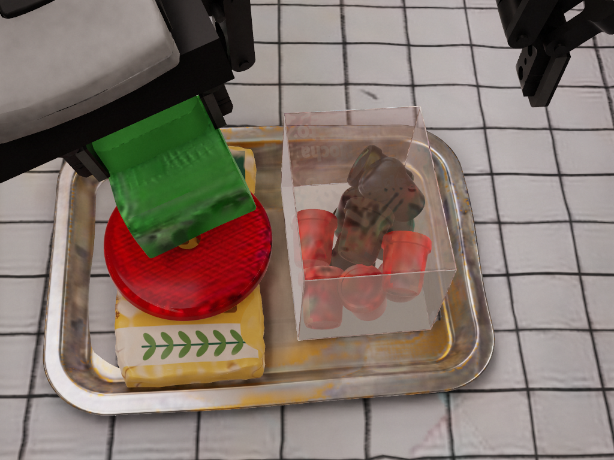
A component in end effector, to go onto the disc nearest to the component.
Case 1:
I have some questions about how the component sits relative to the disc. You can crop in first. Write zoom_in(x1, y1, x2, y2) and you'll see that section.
zoom_in(60, 100, 350, 390)
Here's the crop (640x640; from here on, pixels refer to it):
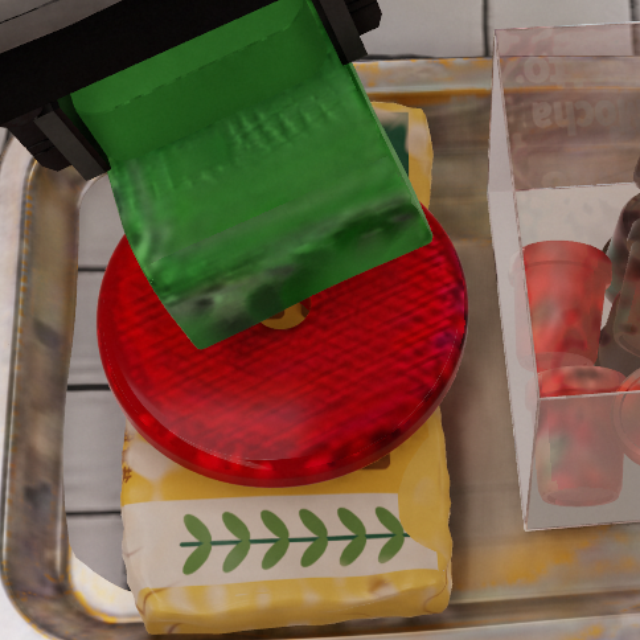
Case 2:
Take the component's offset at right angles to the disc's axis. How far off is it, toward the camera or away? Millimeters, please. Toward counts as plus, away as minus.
-12.8 mm
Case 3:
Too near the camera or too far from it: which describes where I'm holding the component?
Too far from it.
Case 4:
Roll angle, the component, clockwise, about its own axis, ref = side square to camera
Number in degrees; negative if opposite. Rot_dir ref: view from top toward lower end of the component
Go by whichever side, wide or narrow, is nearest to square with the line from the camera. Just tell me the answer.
6.3
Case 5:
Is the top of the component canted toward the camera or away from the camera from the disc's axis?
away
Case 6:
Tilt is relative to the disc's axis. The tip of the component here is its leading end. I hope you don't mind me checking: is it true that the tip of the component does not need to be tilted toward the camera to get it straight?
Yes
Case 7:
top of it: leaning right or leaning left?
left
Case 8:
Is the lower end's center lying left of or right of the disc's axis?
right
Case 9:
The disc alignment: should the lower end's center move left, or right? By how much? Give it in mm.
left, 3.7 mm
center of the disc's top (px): (280, 304)
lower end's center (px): (281, 205)
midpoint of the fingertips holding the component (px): (213, 83)
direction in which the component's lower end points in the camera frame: [0.21, 0.52, 0.83]
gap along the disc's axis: 27.6 mm
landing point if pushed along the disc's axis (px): (288, 261)
